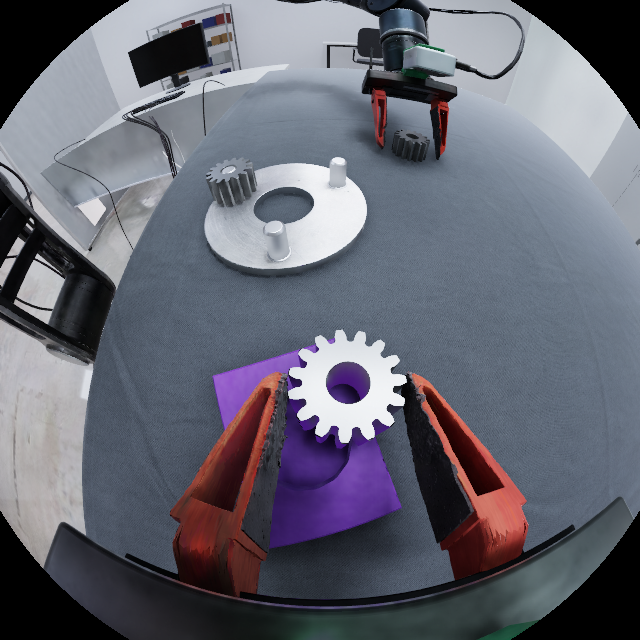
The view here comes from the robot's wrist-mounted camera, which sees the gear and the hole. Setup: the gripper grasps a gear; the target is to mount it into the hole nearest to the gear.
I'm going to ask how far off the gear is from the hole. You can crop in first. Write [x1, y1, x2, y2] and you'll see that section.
[210, 240, 510, 540]
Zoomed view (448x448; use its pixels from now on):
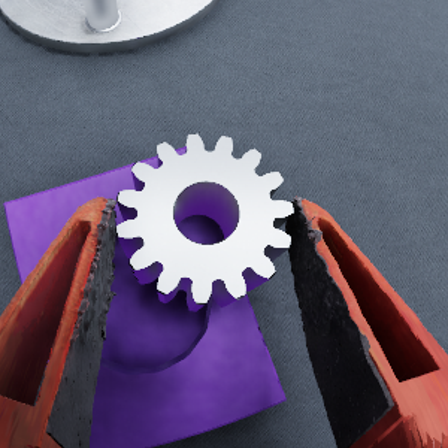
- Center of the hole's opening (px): (134, 302)
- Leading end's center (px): (198, 239)
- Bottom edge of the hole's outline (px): (134, 375)
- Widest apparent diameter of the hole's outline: 151 px
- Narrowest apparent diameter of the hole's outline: 145 px
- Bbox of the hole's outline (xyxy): [60, 228, 210, 373]
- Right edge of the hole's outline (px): (212, 301)
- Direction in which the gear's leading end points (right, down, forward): [0.01, 0.53, 0.85]
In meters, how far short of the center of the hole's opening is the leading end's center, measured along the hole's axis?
Hard to tell when looking along the axis: about 0.0010 to 0.0130 m. A look from the side would help.
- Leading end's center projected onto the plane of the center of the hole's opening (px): (196, 241)
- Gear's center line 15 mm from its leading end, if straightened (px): (202, 231)
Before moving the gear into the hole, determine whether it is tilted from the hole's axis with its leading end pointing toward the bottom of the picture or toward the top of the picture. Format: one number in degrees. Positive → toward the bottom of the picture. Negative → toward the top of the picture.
7
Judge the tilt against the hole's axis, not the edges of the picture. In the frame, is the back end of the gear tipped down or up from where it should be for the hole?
up
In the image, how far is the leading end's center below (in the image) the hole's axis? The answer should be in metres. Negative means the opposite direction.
-0.0187
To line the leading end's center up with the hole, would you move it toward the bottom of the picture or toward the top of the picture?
Down
